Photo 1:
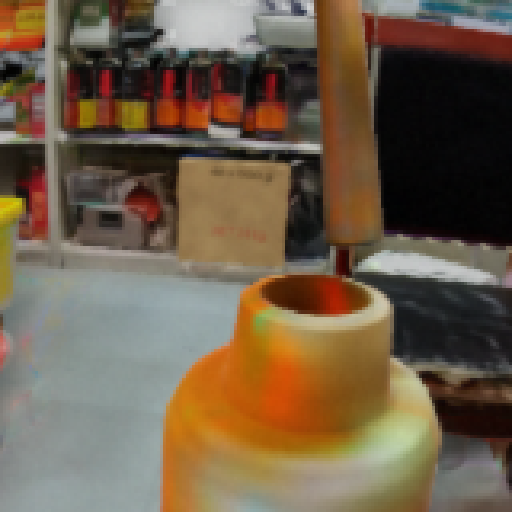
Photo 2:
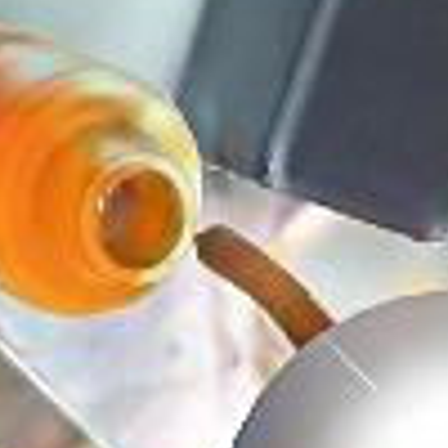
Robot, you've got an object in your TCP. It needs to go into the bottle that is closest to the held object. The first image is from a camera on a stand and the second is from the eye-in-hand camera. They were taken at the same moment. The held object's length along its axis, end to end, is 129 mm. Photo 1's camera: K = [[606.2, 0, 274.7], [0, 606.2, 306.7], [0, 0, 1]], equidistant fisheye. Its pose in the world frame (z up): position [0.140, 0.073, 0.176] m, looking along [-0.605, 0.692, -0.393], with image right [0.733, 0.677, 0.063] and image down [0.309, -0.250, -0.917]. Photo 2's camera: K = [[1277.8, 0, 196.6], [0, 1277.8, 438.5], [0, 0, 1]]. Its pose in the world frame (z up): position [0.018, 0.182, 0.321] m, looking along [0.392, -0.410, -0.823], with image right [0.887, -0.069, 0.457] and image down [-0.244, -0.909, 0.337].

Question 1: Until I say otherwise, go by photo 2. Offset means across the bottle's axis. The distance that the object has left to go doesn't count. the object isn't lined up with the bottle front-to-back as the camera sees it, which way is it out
back, away from the camera
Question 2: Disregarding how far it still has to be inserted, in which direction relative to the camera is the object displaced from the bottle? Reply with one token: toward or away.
away
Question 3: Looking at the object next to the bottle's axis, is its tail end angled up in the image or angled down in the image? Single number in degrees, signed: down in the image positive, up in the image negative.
+7
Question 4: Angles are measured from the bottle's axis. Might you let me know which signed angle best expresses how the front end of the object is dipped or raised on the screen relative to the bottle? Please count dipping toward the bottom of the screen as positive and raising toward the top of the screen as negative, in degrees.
-7°
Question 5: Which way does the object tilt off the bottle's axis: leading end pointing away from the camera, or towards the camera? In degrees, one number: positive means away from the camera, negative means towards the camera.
+14
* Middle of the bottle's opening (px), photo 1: (316,294)
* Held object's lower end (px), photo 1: (355,248)
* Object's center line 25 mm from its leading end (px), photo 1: (331,39)
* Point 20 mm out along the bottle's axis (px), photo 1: (330,146)
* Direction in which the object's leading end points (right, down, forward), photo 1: [0.12, 0.97, 0.19]
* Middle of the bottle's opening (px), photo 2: (142,220)
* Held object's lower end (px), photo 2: (216,245)
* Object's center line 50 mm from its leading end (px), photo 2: (309,343)
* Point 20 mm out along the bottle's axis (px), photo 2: (202,248)
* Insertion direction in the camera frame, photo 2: [-0.46, -0.34, 0.82]
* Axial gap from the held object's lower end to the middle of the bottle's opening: 9.2 mm
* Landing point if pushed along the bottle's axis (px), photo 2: (188,233)
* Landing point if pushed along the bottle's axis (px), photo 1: (347,319)
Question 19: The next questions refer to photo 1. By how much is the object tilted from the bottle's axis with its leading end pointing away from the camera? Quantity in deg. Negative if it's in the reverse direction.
-11
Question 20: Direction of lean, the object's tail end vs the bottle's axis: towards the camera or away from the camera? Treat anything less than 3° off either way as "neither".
Away
